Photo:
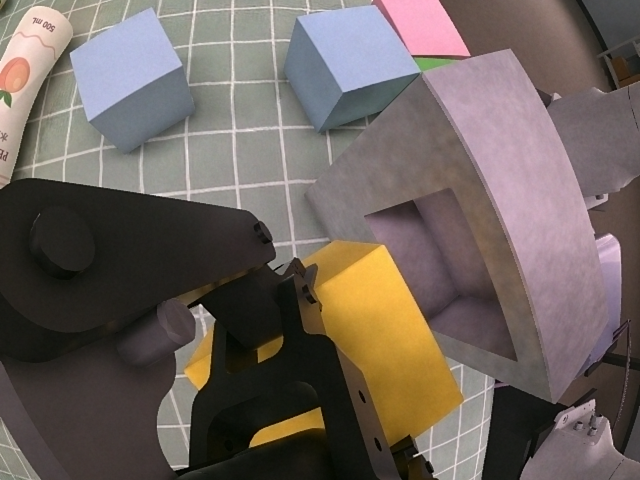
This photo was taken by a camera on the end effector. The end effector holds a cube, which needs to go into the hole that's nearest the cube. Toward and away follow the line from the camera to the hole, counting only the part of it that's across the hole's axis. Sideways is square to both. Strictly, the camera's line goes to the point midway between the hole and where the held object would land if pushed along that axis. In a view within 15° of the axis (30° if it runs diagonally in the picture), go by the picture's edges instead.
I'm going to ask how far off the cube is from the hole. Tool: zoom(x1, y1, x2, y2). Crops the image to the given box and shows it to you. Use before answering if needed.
zoom(310, 150, 640, 480)
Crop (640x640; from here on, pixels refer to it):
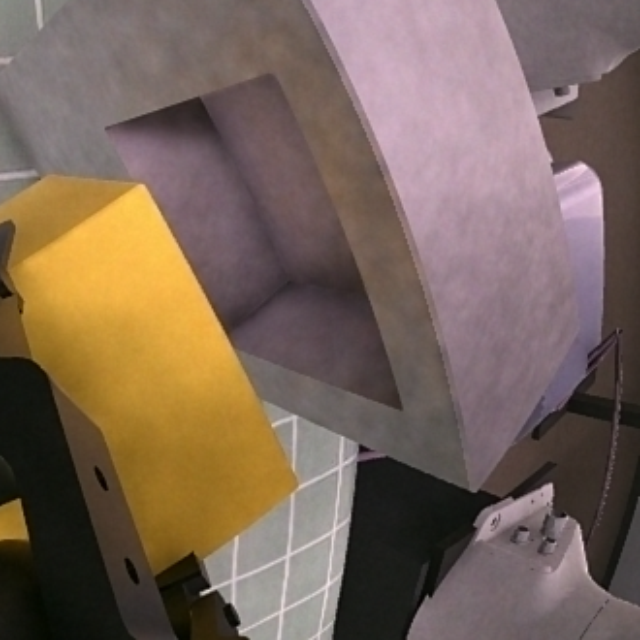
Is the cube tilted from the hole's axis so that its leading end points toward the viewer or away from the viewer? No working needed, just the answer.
toward
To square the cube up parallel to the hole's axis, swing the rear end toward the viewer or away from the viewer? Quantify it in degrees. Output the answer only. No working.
6.2 degrees toward
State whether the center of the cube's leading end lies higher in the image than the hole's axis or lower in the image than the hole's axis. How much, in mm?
1 mm lower
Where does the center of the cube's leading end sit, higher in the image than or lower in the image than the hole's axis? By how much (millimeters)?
1 mm lower
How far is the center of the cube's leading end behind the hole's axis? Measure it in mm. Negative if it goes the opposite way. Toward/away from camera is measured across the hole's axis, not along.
+7
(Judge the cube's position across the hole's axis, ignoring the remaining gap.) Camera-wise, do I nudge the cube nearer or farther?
nearer
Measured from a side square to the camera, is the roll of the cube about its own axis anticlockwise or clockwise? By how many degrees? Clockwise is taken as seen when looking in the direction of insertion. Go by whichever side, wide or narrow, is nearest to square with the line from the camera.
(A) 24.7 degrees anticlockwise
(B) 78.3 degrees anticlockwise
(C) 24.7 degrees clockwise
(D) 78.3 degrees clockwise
C
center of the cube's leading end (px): [163, 311]
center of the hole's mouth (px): [239, 249]
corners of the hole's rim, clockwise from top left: [103, 127], [272, 71], [407, 412], [219, 343]
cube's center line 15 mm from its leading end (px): [107, 350]
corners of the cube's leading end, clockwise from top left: [50, 173], [144, 181], [304, 488], [170, 375]
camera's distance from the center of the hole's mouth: 13.3 cm
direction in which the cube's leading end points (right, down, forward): [0.84, -0.53, 0.12]
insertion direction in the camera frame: [0.83, -0.50, 0.22]
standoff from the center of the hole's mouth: 21 mm
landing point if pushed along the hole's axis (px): [231, 259]
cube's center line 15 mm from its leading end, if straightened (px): [109, 350]
